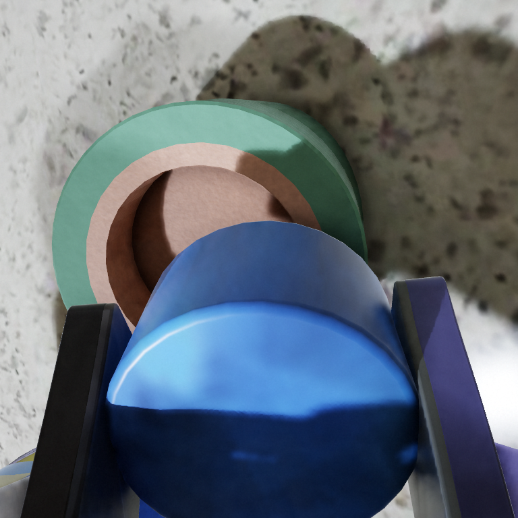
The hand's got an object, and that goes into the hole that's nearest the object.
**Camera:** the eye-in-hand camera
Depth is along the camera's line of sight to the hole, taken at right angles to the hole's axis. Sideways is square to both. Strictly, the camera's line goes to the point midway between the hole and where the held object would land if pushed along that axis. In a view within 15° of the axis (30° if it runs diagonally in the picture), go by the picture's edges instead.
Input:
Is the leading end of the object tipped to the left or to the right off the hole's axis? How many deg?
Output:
7 degrees left
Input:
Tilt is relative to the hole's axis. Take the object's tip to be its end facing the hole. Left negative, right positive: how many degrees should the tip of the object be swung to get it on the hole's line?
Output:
7°
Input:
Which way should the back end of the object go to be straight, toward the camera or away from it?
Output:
Toward the camera, by 6°.
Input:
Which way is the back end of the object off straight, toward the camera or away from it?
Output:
Away from the camera, by 6°.
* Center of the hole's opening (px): [204, 268]
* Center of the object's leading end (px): [268, 330]
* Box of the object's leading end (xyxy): [150, 218, 390, 422]
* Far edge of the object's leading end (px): [224, 414]
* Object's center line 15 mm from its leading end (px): [265, 386]
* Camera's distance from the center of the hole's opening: 11.3 cm
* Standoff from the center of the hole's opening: 20.0 mm
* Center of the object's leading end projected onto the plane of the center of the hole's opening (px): [278, 289]
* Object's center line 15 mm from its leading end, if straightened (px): [258, 373]
